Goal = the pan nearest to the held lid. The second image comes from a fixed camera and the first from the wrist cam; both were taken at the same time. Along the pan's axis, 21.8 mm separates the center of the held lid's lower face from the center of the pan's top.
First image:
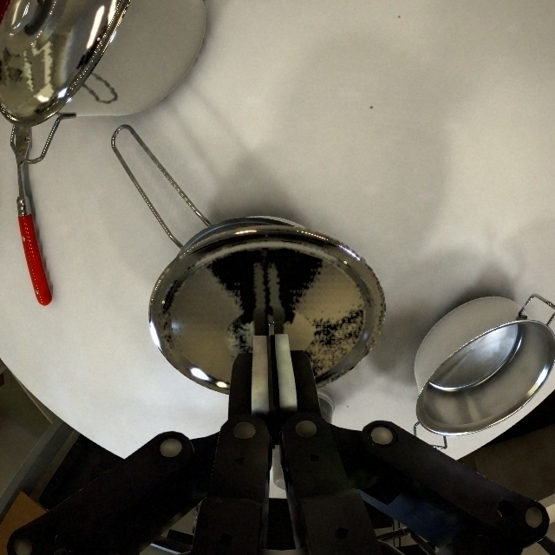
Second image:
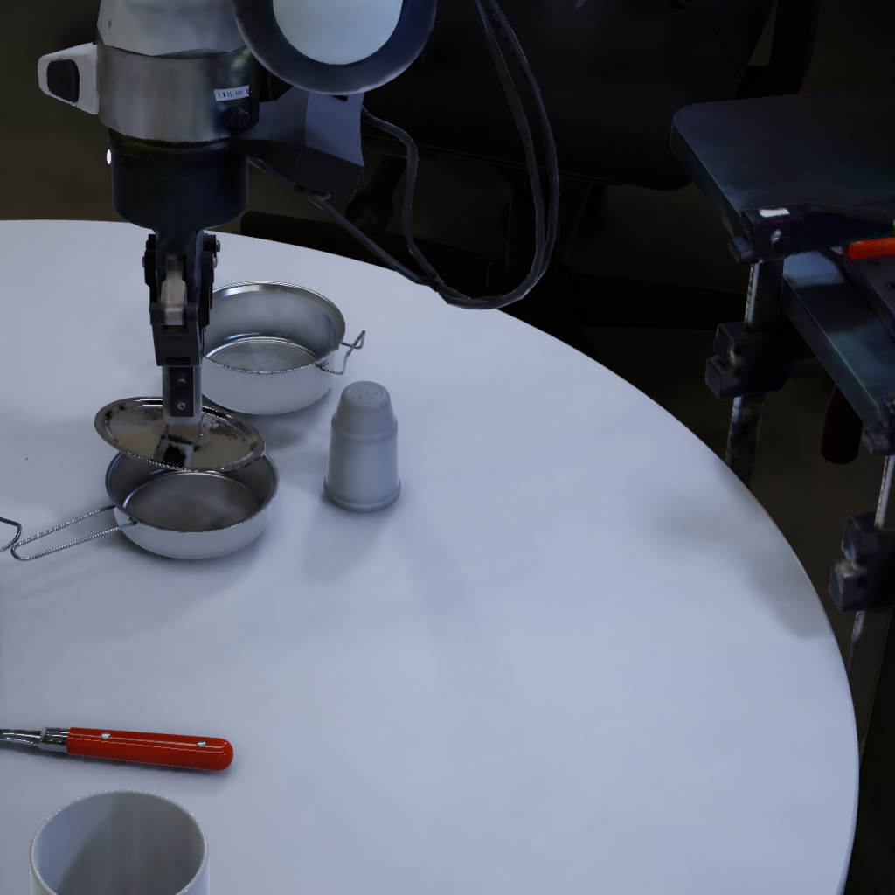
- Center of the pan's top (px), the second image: (192, 478)
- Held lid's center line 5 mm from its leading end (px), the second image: (182, 426)
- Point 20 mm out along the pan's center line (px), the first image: (248, 340)
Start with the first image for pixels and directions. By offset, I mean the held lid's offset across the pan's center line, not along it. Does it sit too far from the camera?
No.
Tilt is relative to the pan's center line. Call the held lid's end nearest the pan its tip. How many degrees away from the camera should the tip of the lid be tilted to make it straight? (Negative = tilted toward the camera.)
5°
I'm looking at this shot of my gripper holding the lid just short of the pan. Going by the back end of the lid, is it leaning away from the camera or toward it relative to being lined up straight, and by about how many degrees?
Away from the camera, 5°
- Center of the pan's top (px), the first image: (257, 315)
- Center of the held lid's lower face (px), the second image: (181, 434)
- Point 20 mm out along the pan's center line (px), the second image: (192, 451)
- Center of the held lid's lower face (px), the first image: (276, 334)
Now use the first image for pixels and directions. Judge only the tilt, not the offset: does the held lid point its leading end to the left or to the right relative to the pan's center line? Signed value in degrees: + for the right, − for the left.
-15
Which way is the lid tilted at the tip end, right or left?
Left
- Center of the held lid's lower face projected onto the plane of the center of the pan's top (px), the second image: (181, 465)
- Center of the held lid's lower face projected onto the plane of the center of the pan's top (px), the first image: (283, 306)
